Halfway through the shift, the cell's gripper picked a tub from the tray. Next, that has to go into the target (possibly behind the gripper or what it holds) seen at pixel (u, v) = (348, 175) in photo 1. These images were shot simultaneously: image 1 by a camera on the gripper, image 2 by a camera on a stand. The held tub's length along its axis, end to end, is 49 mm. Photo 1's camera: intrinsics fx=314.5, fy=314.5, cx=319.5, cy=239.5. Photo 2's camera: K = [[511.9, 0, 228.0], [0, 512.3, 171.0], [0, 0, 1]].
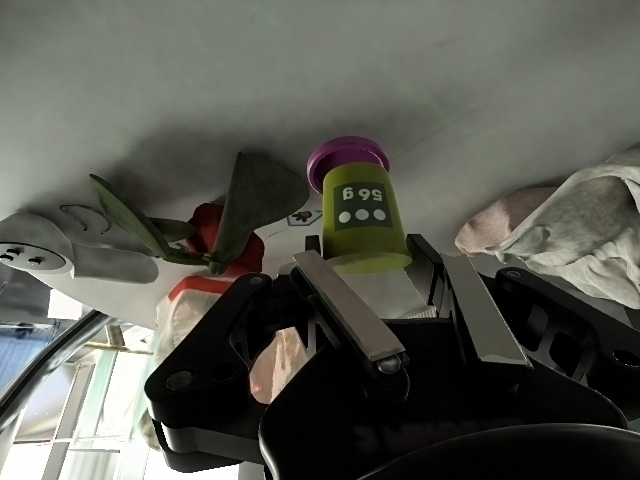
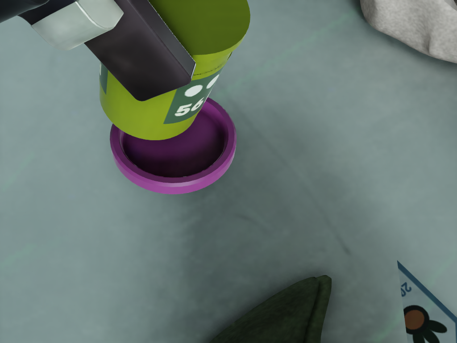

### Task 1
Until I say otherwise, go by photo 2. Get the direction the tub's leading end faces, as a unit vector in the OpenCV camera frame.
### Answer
[-0.30, 0.51, 0.81]

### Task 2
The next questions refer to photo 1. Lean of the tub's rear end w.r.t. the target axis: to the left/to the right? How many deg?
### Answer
2° left

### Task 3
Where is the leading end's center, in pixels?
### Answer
(356, 179)

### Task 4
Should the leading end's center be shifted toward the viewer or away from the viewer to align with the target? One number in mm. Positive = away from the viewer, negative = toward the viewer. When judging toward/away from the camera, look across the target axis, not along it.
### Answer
9.9

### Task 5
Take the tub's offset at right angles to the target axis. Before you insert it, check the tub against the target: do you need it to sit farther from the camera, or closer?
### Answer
Farther

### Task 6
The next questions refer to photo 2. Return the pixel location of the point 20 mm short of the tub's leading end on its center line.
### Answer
(158, 66)

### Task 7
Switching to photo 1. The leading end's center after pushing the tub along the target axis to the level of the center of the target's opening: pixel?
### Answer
(354, 162)

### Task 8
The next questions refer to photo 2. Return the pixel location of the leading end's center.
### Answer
(148, 101)

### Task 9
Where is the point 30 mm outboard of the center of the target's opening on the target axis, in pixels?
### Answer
(172, 78)

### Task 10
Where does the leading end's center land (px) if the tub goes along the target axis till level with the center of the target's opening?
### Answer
(150, 122)

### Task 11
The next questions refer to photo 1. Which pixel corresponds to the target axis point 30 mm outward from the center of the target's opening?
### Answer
(352, 215)

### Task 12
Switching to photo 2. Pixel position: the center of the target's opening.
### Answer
(173, 132)

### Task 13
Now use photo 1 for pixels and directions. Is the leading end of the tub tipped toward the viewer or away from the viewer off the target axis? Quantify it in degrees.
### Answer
13° toward

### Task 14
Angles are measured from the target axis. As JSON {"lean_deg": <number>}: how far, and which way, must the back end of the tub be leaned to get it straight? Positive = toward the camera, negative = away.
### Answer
{"lean_deg": 13}

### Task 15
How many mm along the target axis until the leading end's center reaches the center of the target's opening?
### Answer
12.4 mm

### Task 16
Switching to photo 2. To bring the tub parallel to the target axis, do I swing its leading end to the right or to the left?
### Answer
Right

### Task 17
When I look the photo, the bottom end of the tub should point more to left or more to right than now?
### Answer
right
